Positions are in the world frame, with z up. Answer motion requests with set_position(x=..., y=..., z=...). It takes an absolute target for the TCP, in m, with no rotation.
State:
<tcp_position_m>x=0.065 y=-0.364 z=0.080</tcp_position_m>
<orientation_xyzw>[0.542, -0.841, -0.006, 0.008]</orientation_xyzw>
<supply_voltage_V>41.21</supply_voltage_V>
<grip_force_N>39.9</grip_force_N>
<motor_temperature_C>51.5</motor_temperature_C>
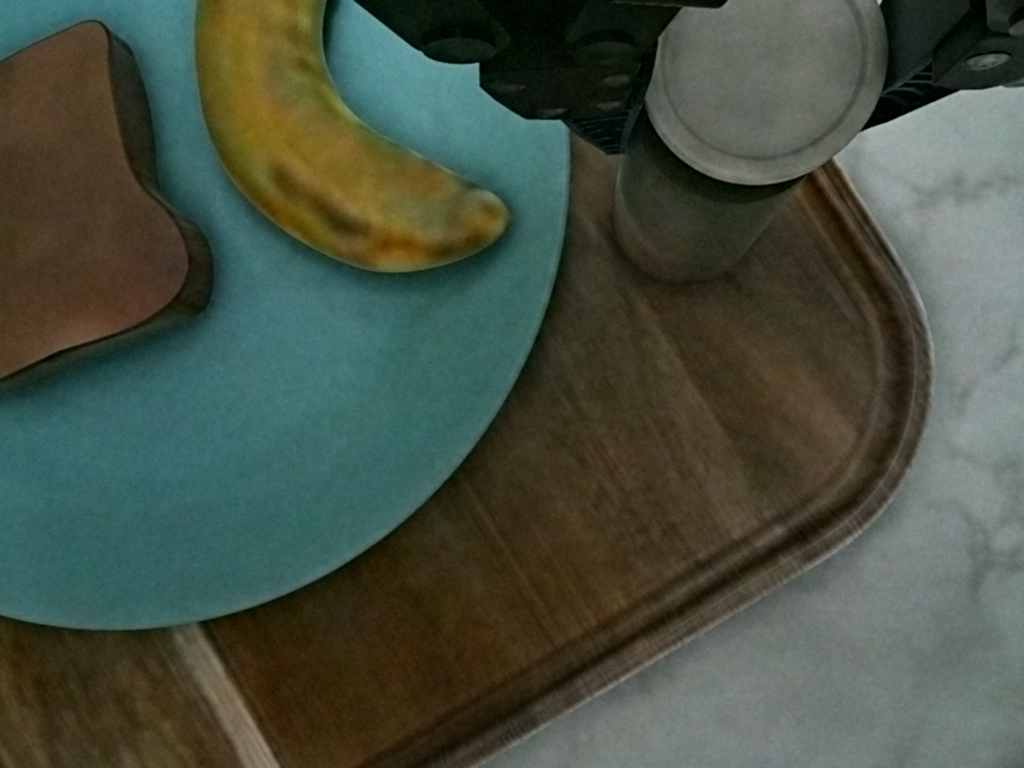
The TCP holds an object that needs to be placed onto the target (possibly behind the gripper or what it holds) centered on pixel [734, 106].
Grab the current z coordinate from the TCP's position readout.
0.080 m
